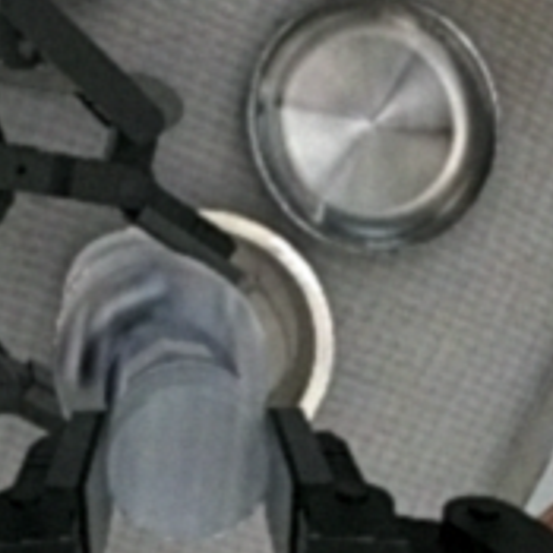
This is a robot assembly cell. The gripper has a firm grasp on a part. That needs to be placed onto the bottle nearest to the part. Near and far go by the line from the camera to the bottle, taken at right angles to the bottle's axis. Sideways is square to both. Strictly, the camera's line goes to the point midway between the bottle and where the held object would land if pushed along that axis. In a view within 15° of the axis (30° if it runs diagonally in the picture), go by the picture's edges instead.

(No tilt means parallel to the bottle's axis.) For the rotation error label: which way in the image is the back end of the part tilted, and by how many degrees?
Left, 7°
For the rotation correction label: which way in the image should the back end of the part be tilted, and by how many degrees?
Right, 7°
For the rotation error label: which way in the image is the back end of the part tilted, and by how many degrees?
Left, 7°
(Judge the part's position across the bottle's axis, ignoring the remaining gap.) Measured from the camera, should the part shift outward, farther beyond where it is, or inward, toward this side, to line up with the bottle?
Inward
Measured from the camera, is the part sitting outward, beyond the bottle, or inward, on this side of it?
Outward
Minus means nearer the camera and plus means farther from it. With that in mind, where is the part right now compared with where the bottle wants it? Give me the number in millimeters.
+2 mm
